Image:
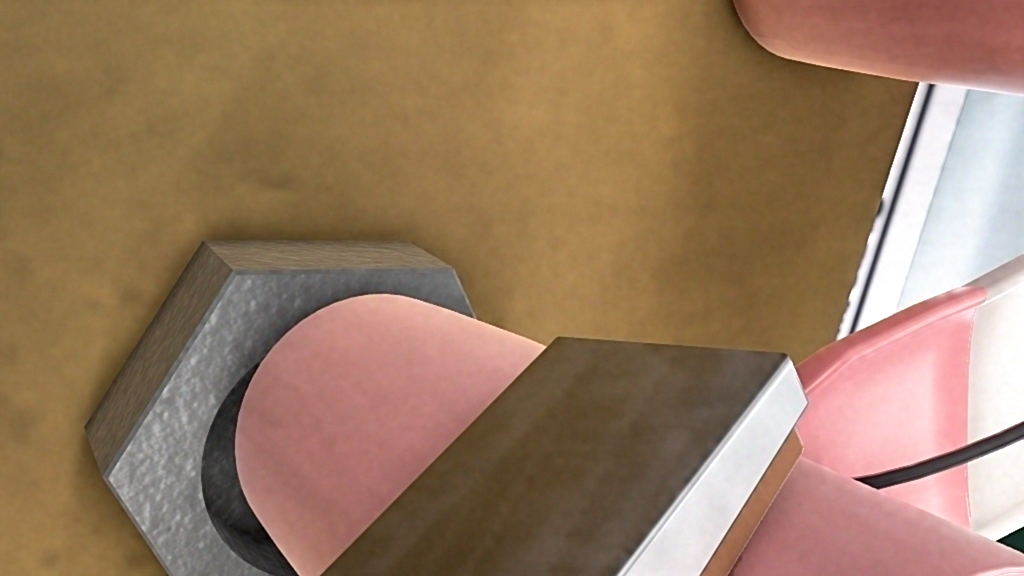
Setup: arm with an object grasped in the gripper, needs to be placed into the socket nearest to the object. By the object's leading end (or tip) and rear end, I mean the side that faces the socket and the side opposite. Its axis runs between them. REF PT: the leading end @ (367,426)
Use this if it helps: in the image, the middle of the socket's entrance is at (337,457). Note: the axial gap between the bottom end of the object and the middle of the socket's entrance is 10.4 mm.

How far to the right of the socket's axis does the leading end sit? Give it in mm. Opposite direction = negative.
1

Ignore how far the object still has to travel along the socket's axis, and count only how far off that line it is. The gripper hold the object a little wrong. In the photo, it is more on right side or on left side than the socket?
Right side

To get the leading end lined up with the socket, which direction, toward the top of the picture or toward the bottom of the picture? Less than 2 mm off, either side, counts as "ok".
Down

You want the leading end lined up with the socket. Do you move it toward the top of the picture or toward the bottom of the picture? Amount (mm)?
Down, 8 mm

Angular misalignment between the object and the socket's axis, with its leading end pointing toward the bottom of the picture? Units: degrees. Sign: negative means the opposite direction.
3.0

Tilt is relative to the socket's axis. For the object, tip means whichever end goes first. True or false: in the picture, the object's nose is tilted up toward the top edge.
False

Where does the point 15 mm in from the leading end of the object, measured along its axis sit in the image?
(417,463)

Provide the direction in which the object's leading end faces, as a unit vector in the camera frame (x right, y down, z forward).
[-0.51, -0.19, 0.84]

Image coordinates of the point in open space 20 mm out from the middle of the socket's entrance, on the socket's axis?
(388,517)

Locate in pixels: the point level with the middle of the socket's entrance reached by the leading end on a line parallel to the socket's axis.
(341,400)

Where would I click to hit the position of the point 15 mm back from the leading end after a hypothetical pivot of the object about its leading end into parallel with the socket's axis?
(410,471)

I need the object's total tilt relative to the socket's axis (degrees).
4.7°
